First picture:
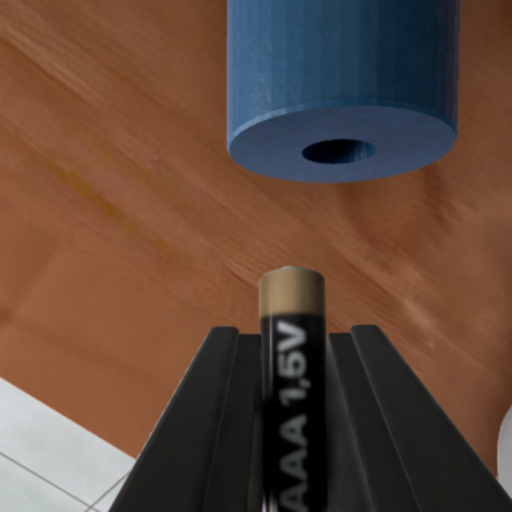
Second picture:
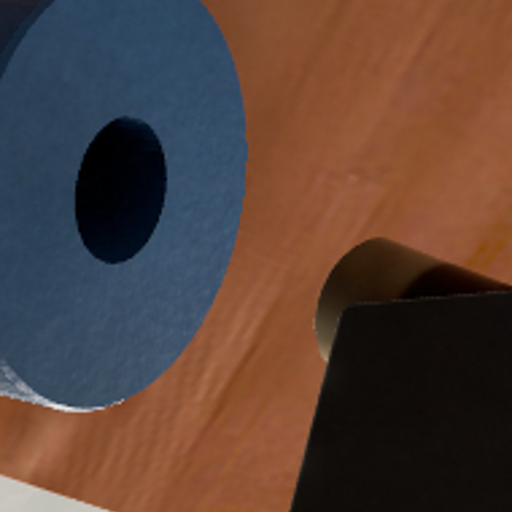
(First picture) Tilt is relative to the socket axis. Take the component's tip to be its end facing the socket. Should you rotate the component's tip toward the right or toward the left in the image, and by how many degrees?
Toward the right, 1.8°

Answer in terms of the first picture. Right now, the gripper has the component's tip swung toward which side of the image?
Left

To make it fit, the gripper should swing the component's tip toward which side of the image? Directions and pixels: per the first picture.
Right

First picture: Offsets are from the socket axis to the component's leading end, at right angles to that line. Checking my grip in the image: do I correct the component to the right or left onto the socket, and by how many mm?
Right, 7.0 mm

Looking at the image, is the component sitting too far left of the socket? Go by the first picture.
Yes

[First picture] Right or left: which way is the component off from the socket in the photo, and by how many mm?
Left, 7.0 mm

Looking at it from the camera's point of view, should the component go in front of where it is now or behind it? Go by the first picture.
behind

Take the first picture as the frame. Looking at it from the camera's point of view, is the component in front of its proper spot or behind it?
front

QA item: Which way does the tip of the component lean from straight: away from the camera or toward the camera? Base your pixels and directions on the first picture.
The tip leans 13.0° away from the camera.

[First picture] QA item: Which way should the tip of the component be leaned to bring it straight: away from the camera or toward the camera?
The tip should be leaned 13.0° toward the camera.
